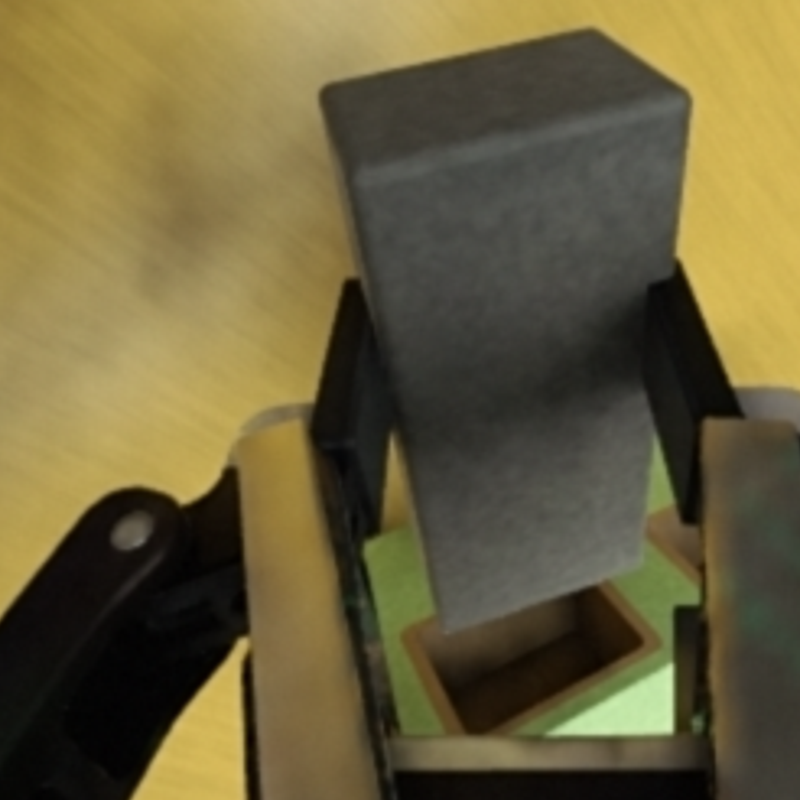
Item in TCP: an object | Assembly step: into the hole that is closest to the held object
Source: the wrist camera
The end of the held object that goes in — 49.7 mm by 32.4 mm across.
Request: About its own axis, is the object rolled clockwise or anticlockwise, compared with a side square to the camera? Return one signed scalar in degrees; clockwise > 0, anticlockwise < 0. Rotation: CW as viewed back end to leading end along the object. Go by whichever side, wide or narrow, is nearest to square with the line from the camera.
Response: -16
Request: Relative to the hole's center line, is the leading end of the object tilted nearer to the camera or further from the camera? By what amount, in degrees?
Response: Further, 15°
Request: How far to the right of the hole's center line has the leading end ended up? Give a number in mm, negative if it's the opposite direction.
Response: 0.5
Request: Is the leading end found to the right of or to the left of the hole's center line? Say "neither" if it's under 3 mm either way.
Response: neither
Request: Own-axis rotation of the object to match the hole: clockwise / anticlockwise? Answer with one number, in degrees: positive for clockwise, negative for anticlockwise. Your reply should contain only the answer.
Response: -11
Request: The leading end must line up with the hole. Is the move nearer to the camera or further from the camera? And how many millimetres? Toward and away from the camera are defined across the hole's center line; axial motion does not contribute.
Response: Nearer, 2.7 mm
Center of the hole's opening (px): [528, 638]
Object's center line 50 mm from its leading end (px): [510, 406]
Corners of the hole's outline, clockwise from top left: [413, 632], [573, 558], [649, 644], [470, 742]
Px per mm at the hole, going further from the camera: 3.4
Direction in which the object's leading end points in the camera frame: [0.11, 0.80, 0.58]
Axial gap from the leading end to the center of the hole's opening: 28.6 mm
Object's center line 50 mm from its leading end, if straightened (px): [507, 367]
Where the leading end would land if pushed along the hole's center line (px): [529, 629]
